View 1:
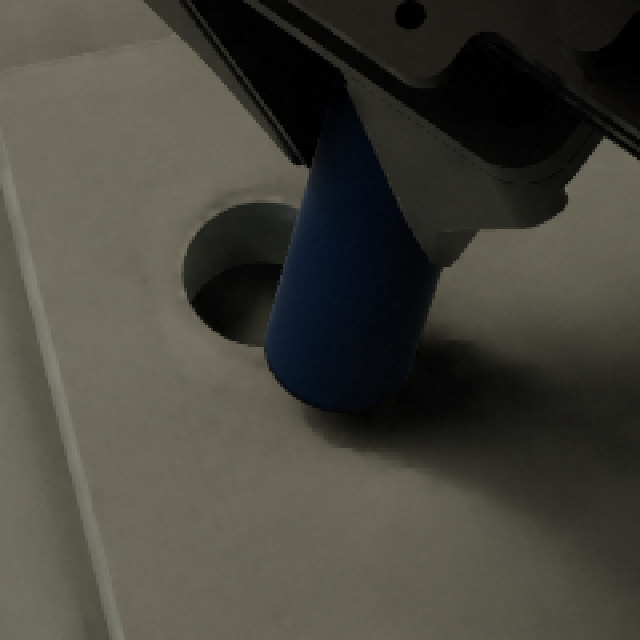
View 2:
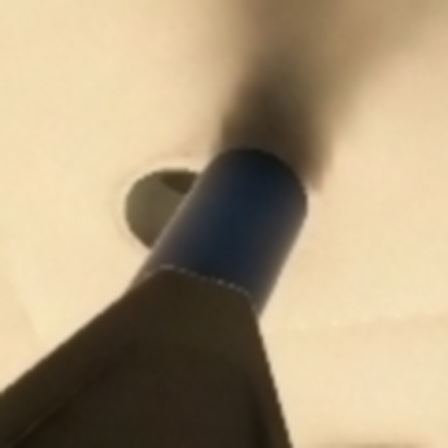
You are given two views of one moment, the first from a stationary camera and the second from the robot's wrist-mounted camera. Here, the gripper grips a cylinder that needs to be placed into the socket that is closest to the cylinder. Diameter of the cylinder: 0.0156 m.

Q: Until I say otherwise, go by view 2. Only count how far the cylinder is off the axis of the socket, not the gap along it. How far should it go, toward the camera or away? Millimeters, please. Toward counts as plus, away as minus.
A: -10 mm
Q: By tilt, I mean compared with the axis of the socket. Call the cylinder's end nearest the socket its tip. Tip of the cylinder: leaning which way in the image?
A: Right
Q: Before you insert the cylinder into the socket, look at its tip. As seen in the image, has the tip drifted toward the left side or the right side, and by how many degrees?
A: The right side, 10 degrees
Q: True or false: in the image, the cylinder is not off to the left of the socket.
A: True
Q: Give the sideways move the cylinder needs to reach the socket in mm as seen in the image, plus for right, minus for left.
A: -9 mm
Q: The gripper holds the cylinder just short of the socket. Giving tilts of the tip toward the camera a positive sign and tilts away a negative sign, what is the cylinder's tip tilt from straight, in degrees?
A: -5°
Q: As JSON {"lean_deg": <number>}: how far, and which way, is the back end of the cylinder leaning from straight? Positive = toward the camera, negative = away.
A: {"lean_deg": 5}
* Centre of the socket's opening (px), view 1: [265, 273]
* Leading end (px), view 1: [336, 354]
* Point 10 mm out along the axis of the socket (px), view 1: [267, 228]
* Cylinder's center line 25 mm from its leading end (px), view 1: [379, 211]
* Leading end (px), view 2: [254, 196]
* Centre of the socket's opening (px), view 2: [183, 217]
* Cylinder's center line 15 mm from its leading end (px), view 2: [218, 261]
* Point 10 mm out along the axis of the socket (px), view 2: [168, 267]
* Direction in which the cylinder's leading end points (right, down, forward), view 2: [0.27, -0.35, 0.90]
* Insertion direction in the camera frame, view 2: [0.12, -0.49, 0.87]
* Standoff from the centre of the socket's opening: 3 mm
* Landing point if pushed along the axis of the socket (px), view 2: [257, 180]
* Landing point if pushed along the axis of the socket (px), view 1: [335, 369]
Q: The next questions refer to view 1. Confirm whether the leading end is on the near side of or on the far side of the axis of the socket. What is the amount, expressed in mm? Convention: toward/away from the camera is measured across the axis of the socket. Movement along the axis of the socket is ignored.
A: Near side, 11 mm
